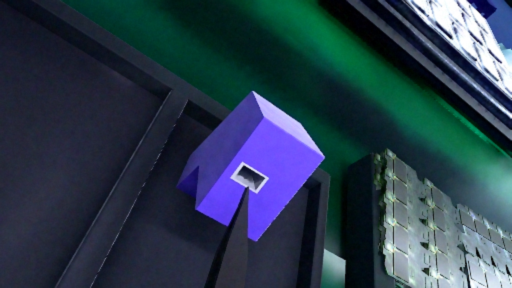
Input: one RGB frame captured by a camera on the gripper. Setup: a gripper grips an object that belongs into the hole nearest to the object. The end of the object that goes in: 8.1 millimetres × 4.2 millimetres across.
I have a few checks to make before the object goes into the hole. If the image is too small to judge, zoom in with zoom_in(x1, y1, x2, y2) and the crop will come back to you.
zoom_in(180, 100, 300, 220)
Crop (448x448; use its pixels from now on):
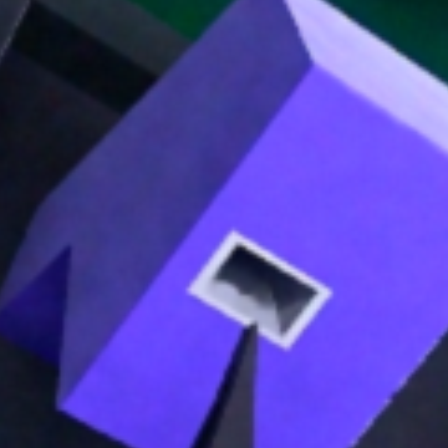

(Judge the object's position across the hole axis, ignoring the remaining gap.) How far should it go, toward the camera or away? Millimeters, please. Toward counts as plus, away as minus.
-4.0 mm

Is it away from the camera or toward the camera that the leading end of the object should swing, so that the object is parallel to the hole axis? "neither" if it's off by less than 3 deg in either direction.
neither

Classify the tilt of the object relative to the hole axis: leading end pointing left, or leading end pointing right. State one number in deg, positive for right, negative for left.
13

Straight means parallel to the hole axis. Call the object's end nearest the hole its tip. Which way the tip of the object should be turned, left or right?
It should be turned to the left.

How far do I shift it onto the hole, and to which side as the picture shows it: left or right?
1.7 mm to the right

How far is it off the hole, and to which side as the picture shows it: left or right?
1.7 mm to the left

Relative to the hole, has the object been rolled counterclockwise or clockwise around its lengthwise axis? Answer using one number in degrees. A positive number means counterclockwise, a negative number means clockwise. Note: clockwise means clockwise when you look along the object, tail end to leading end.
-13

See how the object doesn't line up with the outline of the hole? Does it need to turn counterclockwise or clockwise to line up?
counterclockwise
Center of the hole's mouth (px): (260, 291)
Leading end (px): (250, 328)
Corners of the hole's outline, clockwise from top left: (238, 242), (318, 291), (282, 338), (201, 291)
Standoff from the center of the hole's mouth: 14.9 mm
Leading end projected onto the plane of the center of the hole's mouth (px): (238, 261)
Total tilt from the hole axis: 13 deg
